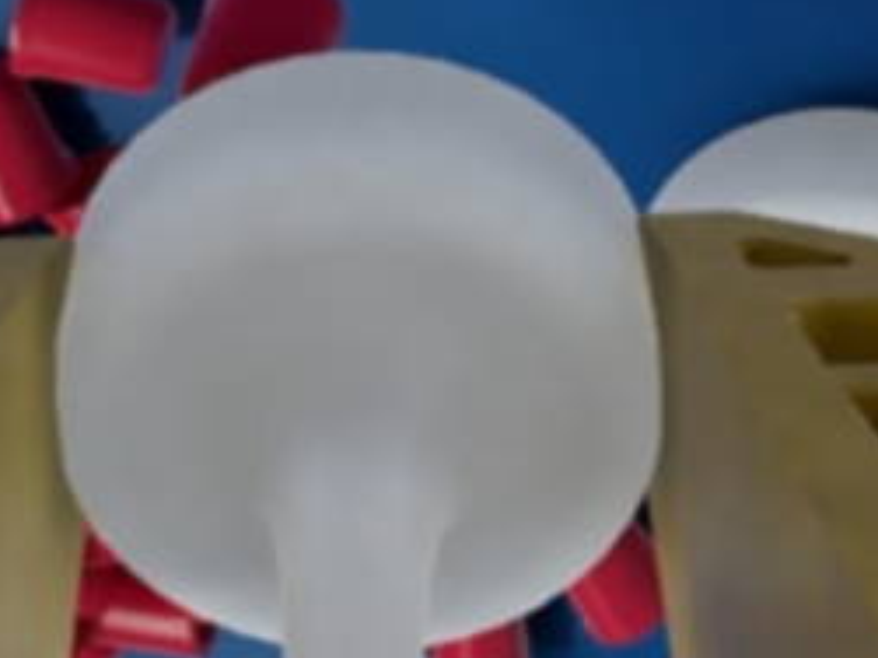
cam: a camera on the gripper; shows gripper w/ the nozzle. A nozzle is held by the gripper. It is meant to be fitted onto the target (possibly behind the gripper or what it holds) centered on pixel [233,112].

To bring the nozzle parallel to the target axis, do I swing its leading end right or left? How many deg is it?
11 degrees right
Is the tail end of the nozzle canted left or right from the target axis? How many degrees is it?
11 degrees right
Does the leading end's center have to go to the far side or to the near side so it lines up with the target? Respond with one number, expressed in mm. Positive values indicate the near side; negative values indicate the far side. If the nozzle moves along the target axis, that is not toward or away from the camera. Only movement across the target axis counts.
3.8
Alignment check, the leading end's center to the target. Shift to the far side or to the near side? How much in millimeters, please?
3.8 mm to the near side
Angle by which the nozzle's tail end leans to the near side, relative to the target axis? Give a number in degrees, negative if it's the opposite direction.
4
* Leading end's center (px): (361, 295)
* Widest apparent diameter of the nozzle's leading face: 583 px
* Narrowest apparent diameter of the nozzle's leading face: 468 px
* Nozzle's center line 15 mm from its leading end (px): (357, 483)
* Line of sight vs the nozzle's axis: 38 degrees
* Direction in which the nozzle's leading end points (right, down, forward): [0.00, -0.44, 0.90]
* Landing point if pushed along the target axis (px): (384, 228)
